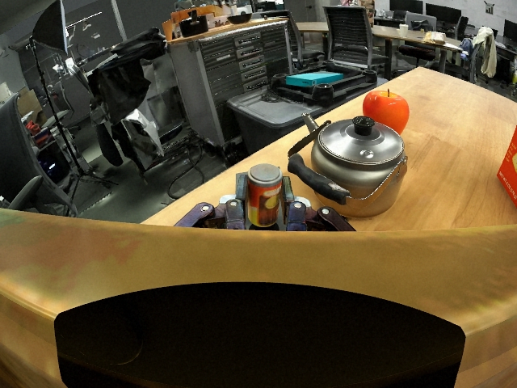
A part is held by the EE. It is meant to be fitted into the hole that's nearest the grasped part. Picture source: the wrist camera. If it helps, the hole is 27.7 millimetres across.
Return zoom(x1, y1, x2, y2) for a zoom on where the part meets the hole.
zoom(190, 120, 320, 250)
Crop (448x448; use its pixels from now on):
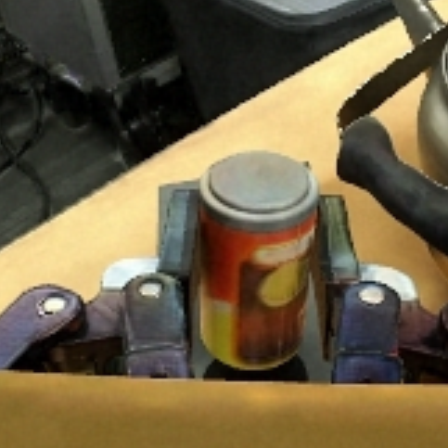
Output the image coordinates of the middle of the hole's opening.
[254, 381]
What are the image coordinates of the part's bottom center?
[252, 334]
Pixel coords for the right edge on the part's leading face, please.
[302, 329]
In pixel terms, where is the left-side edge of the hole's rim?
[201, 392]
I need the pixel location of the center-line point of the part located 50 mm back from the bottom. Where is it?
[259, 180]
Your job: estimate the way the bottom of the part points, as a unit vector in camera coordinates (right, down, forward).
[-0.02, 0.75, 0.66]
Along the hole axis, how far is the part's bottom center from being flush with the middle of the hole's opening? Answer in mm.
3.7 mm
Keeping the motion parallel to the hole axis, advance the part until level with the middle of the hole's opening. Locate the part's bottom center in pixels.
[254, 343]
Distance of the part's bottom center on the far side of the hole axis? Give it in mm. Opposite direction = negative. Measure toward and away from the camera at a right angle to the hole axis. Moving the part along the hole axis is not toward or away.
+12.9
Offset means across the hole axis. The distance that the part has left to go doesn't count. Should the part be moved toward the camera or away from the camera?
toward the camera
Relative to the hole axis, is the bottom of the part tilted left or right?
left
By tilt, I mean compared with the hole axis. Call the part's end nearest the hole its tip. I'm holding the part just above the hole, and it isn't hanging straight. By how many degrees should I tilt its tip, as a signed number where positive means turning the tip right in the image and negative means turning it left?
9.9°
